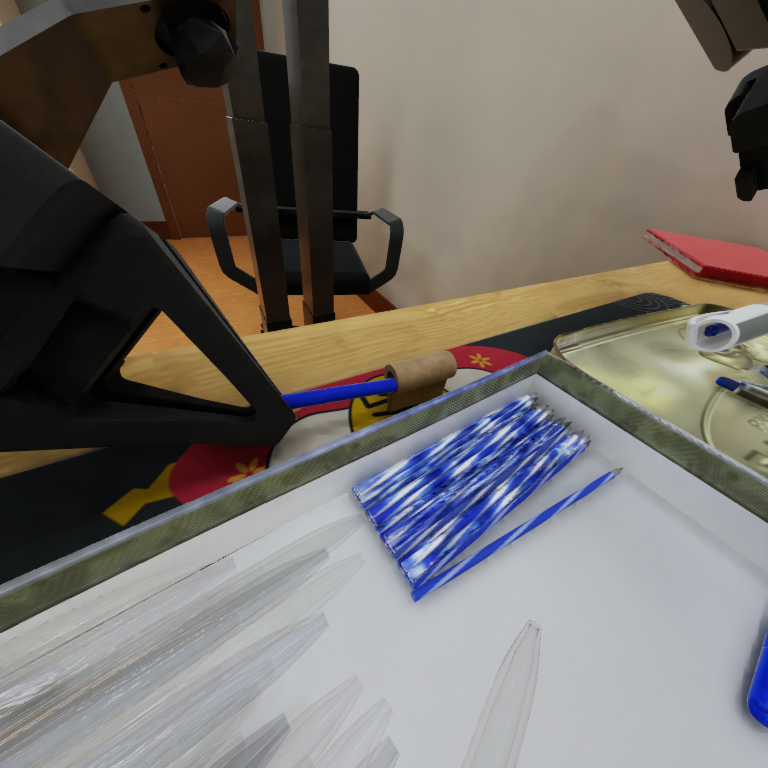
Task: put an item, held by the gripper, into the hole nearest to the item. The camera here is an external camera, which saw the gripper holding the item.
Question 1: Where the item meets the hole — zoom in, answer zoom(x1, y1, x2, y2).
zoom(320, 330, 420, 430)
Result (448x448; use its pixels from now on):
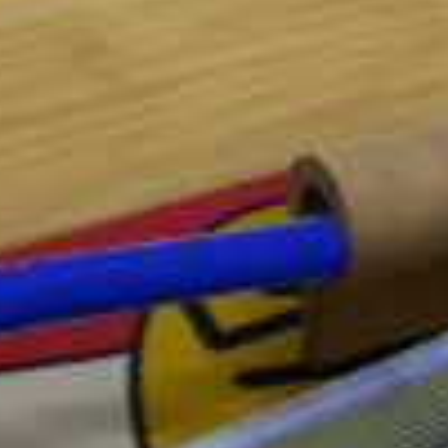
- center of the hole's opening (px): (318, 220)
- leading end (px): (331, 245)
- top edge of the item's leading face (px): (326, 215)
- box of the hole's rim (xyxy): [300, 184, 336, 255]
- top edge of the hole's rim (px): (308, 184)
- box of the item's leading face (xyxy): [317, 215, 346, 275]
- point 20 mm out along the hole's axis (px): (149, 264)
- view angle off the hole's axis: 64 degrees
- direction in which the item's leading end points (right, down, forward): [0.90, -0.14, 0.42]

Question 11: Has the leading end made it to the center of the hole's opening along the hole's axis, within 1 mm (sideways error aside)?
yes
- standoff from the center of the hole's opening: 0.5 mm
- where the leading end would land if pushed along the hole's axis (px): (335, 244)

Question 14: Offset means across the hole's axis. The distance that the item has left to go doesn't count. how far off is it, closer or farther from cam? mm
closer, 2.5 mm

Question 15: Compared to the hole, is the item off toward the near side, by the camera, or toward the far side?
Toward the near side, 2.5 mm.

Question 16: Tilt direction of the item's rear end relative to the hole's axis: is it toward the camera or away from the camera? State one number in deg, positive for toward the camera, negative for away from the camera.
+1

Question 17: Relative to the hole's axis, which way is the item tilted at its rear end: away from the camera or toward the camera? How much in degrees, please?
1 degree toward

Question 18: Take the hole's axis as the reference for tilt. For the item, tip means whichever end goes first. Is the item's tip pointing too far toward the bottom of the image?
Yes

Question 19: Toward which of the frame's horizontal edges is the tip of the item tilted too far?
Toward the bottom edge
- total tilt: 5 degrees
